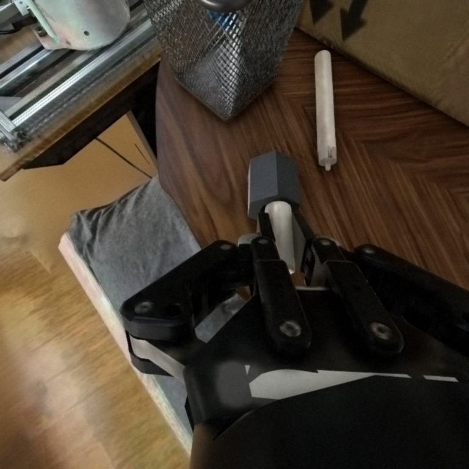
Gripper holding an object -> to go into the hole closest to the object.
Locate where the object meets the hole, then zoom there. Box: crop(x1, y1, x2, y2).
crop(210, 160, 330, 280)
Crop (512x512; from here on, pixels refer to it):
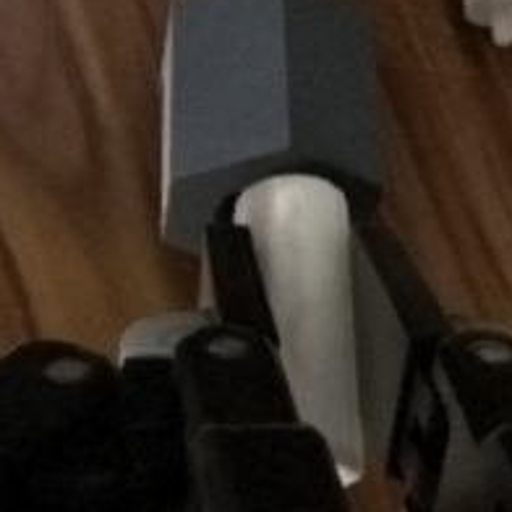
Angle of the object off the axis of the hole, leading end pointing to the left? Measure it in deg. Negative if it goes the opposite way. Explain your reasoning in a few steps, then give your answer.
Leading end at (288, 199)
30 mm back along its center line: (296, 375)
If it were straight, that would be at (295, 369)
The difference has a component of 0.7 px to the right
At about 6.87 px/mm, that's 0.7 / 6.87 = 0.1 mm
Its back end leans asin(0.1 / 30) = 0° that way
=> 0
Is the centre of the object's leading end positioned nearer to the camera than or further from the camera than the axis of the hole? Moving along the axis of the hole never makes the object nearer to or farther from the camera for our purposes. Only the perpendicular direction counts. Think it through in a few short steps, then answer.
Leading end at (288, 199), hole at (269, 217)
Gap along the axis ≈ 2.2 mm
Pushed straight in, it lands at (287, 187)
Its miss has a component of 28.6 px nearer to the camera
Scale that way ≈ 3.32 px/mm
Offset = 28.6 / 3.32 = 8.6 mm
=> nearer
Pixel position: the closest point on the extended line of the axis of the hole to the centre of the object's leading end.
(269, 228)
